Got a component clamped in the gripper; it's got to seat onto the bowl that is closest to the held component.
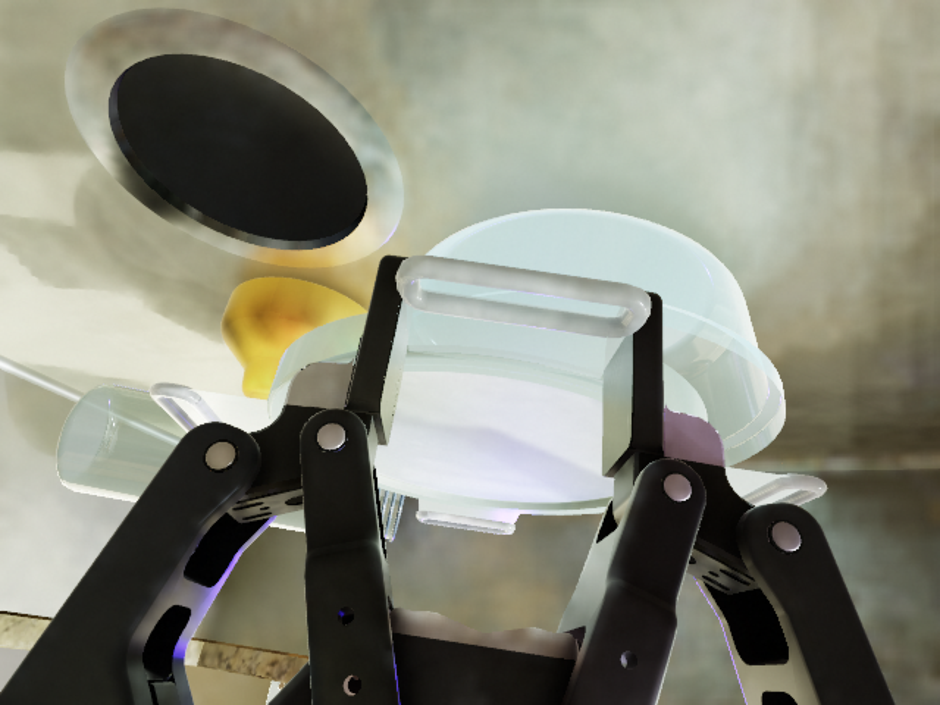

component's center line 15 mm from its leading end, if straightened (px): [480, 461]
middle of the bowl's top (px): [559, 404]
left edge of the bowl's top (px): [366, 384]
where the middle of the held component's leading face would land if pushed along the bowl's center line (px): [488, 402]
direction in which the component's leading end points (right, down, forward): [0.13, -0.87, 0.48]
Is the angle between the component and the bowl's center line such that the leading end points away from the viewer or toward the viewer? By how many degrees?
0°
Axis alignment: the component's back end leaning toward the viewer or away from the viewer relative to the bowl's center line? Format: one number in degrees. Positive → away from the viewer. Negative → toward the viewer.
0
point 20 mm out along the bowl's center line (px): [556, 457]
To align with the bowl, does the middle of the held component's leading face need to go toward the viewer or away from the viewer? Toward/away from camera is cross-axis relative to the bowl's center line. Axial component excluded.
toward
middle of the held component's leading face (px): [485, 422]
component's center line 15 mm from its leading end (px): [480, 461]
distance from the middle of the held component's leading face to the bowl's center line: 26.6 mm
